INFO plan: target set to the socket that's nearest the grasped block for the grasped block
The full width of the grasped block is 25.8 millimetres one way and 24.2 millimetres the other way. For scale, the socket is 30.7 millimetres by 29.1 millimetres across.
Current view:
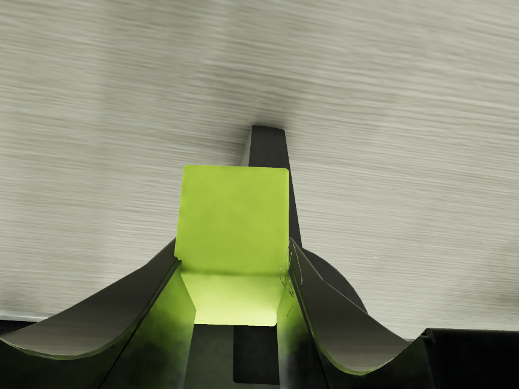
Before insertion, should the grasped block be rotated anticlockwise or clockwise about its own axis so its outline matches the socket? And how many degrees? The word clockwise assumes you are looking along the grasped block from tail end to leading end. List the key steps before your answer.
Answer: Across its leading end, its midline runs from (195, 280) to (276, 282)
Matched to the socket, that would run from (195, 281) to (276, 281)
So it's rolled about 1° clockwise
Answer: 1° anticlockwise
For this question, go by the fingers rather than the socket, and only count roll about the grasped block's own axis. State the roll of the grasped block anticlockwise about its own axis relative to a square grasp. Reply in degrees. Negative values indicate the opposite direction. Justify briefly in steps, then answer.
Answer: Across its leading end, its midline runs from (195, 280) to (276, 282)
Square in the fingers, that would run from (195, 279) to (276, 282)
So it's rolled about 0°
Answer: 0
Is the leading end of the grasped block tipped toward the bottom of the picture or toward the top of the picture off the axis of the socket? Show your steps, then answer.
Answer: Leading end at (236, 281)
50 mm back along its center line: (233, 218)
If it were straight, that would be at (282, 191)
The difference has a component of 29.2 px toward the bottom of the picture
At about 3.79 px/mm, that's 29.2 / 3.79 = 7.7 mm
Its tail end leans asin(7.7 / 50) = 9° that way, so its leading end points toward the top of the picture
Answer: up
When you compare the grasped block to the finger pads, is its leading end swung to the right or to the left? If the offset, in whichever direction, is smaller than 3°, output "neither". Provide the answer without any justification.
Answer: neither
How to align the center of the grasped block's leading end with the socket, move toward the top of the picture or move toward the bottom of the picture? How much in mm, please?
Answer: 5.5 mm down
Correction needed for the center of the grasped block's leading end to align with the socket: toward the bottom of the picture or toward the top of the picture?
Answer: down
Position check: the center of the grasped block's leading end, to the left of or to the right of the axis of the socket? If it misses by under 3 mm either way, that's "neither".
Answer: left
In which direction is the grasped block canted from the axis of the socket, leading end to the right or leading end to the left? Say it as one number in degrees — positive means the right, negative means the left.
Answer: 12
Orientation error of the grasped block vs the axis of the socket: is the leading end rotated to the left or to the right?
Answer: right
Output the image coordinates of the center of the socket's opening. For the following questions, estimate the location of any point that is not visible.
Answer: (275, 337)
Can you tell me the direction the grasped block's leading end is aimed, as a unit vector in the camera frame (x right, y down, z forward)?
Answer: [-0.04, 0.48, 0.88]
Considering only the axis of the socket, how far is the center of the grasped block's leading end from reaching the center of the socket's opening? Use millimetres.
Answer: 28.9 mm
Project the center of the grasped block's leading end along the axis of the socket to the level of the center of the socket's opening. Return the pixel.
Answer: (218, 316)
